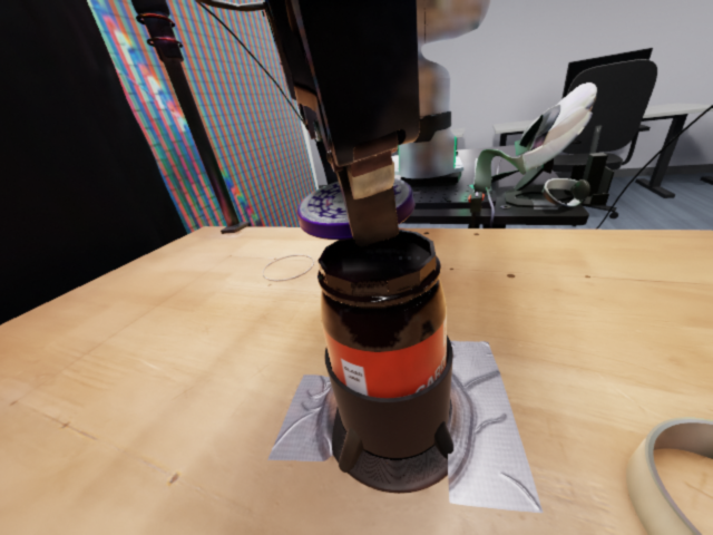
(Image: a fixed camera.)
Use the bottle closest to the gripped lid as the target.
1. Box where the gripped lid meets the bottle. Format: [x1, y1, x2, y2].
[260, 110, 520, 370]
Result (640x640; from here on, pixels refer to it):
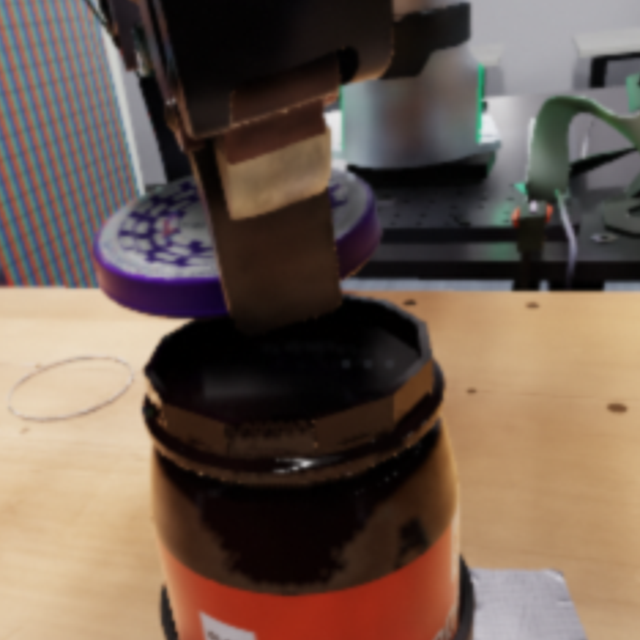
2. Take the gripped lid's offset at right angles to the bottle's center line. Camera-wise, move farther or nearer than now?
Nearer
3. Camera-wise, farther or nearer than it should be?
Farther
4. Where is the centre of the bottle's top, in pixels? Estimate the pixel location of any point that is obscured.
(285, 345)
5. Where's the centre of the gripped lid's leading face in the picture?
(237, 247)
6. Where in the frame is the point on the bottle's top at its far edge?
(275, 293)
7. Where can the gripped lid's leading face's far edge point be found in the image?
(232, 198)
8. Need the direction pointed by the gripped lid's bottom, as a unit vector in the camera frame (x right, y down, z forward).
[0.16, 0.81, 0.57]
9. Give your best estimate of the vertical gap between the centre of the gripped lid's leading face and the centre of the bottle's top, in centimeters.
1.38
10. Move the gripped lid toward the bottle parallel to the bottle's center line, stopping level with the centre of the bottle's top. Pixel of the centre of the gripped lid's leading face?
(244, 301)
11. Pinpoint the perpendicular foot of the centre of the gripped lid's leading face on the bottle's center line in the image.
(278, 284)
